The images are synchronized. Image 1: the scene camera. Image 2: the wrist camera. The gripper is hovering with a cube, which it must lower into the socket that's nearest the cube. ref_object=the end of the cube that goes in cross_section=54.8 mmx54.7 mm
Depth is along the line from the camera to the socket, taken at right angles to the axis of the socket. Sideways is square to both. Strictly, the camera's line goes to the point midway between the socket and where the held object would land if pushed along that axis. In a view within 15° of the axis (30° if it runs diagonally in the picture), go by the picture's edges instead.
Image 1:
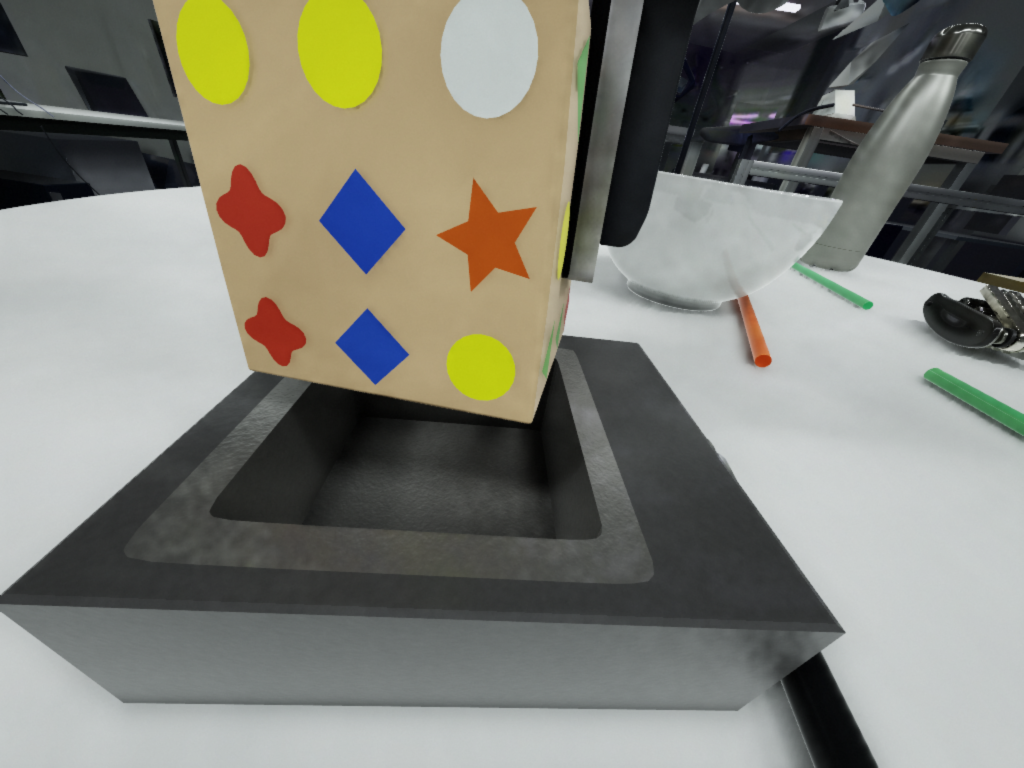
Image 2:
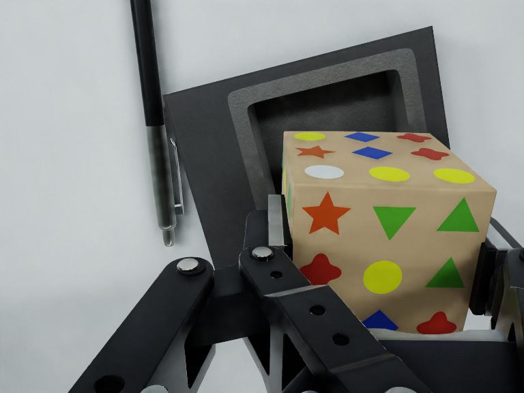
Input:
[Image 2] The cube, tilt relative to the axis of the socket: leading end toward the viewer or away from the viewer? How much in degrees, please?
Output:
Toward, 8°
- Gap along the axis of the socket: 7 mm
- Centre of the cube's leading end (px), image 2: [350, 197]
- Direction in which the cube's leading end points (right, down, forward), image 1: [-0.09, 0.90, 0.43]

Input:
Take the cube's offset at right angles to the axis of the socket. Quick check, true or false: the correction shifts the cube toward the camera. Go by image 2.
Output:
True

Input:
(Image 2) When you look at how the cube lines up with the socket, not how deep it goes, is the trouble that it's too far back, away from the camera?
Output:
Yes
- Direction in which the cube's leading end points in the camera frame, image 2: [0.01, -0.40, 0.92]
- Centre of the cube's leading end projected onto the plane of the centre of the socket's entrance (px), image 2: [349, 192]
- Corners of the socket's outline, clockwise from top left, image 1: [349, 336], [557, 357], [606, 541], [197, 519]
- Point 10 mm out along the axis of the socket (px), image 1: [441, 370]
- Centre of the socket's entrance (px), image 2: [336, 160]
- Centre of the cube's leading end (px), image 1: [440, 350]
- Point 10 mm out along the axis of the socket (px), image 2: [338, 166]
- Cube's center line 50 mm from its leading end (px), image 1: [440, 86]
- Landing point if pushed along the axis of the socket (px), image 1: [440, 374]
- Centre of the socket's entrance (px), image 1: [441, 409]
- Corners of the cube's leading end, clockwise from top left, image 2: [283, 129], [430, 131], [410, 258], [279, 256]

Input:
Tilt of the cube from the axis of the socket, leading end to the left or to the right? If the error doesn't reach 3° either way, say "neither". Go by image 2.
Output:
neither

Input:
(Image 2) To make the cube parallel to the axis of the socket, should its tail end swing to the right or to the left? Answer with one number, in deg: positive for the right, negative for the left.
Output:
-1

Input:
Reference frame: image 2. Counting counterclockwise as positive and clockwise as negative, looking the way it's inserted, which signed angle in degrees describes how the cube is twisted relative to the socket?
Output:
-15°

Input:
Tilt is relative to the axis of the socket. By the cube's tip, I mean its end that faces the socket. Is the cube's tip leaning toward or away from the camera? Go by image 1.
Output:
It's leaning toward the camera.

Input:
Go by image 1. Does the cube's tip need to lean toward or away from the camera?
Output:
It needs to lean away from the camera.
